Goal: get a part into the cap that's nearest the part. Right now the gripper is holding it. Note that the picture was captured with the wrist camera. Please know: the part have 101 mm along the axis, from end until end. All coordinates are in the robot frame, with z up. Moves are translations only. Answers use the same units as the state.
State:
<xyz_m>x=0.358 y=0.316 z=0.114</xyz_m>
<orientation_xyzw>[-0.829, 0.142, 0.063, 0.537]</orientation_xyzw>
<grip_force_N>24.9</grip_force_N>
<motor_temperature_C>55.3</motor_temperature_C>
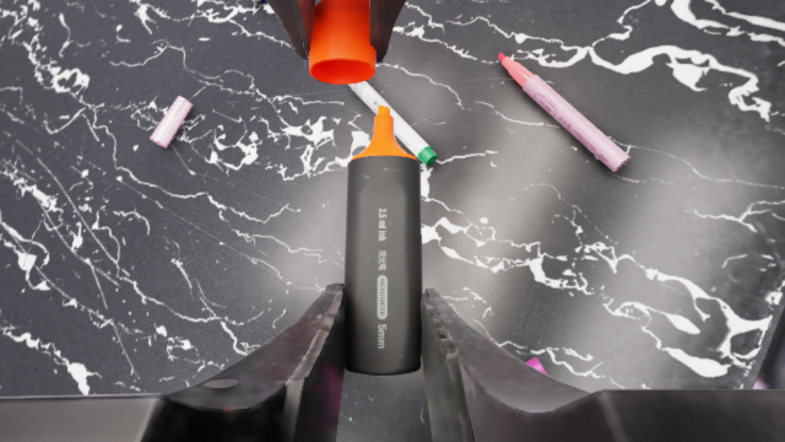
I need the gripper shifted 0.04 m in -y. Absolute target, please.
x=0.358 y=0.276 z=0.114
